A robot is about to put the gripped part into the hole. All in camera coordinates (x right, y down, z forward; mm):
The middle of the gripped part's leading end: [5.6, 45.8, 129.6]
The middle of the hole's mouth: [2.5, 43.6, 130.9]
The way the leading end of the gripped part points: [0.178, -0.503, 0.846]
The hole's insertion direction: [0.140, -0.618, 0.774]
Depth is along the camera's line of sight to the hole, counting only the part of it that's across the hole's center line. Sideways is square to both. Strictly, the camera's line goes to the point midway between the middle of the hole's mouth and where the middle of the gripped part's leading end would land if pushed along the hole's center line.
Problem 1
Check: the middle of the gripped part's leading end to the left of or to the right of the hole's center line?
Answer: right
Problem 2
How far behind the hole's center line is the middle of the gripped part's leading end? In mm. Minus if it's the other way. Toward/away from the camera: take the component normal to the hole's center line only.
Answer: 0.7
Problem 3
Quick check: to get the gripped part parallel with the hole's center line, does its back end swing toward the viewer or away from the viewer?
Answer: away
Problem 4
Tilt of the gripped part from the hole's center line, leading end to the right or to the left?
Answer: right
